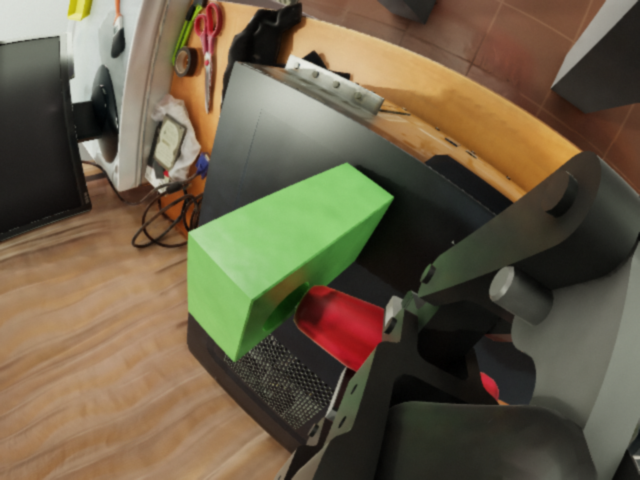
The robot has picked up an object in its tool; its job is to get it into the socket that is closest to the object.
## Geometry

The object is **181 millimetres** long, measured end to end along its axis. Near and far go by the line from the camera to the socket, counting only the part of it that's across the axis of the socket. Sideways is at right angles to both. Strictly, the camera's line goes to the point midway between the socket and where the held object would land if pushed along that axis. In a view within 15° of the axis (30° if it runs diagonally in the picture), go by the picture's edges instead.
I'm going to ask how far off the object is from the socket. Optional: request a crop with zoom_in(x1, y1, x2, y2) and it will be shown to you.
zoom_in(230, 240, 380, 390)
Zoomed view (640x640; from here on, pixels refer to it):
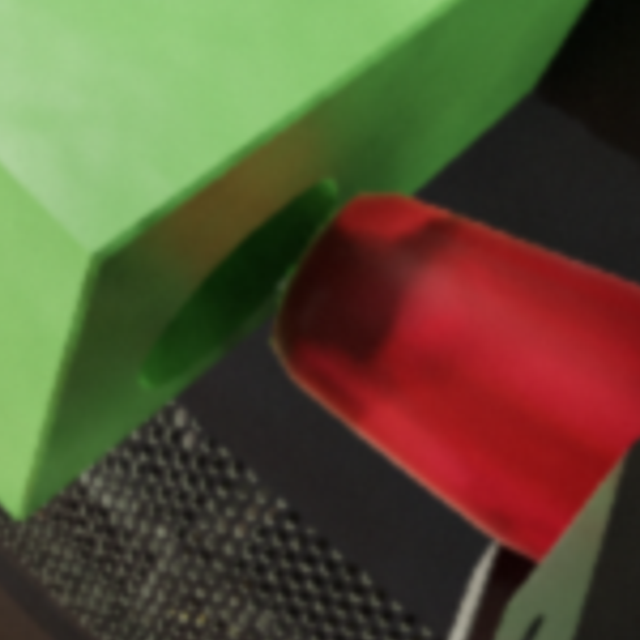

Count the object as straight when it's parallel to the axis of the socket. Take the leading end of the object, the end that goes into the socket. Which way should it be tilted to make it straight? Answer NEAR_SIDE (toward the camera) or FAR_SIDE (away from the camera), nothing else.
FAR_SIDE

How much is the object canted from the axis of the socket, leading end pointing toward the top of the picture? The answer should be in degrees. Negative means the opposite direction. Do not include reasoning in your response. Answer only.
-11.8

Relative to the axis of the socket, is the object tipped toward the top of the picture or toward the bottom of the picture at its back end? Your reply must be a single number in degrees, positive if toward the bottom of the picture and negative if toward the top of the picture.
-11.8

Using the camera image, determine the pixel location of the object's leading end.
(302, 260)

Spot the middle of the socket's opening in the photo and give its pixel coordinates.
(241, 287)

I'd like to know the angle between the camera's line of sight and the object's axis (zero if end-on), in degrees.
85.3

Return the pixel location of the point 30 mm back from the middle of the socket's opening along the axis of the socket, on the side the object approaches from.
(468, 492)

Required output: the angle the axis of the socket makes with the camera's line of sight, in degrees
78.3

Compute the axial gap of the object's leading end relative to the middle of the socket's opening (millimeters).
2.9

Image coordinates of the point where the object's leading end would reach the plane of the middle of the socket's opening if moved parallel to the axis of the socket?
(280, 241)

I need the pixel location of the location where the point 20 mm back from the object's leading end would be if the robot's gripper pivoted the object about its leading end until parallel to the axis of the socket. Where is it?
(455, 397)

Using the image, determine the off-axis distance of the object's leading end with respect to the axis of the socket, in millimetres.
6.1

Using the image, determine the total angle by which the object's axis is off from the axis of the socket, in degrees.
12.9
